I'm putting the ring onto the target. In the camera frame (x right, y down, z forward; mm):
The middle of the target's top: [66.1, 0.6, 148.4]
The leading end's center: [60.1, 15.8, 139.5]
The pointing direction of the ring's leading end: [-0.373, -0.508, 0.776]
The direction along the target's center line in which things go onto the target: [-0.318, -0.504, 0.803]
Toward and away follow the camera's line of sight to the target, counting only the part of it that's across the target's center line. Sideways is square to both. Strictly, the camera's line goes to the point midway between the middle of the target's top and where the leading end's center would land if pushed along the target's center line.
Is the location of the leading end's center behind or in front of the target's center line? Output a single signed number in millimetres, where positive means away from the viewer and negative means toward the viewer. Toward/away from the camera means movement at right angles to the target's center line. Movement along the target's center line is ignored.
-2.8
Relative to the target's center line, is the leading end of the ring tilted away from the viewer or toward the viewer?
Toward
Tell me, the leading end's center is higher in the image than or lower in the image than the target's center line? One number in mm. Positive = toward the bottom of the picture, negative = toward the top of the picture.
+13.1
